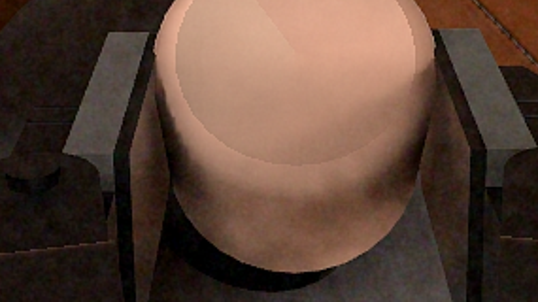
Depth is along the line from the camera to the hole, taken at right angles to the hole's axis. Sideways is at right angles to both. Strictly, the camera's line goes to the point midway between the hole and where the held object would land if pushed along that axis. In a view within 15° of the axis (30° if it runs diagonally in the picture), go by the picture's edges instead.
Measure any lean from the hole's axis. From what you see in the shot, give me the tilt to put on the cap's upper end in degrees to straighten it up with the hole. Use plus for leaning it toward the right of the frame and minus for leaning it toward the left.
13°
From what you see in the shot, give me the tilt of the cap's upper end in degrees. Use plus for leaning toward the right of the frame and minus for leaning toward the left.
-13°
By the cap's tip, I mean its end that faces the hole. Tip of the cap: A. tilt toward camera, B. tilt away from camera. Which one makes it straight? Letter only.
A
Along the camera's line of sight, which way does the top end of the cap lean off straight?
Toward the camera
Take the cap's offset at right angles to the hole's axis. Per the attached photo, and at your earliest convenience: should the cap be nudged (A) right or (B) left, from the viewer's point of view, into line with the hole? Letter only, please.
B
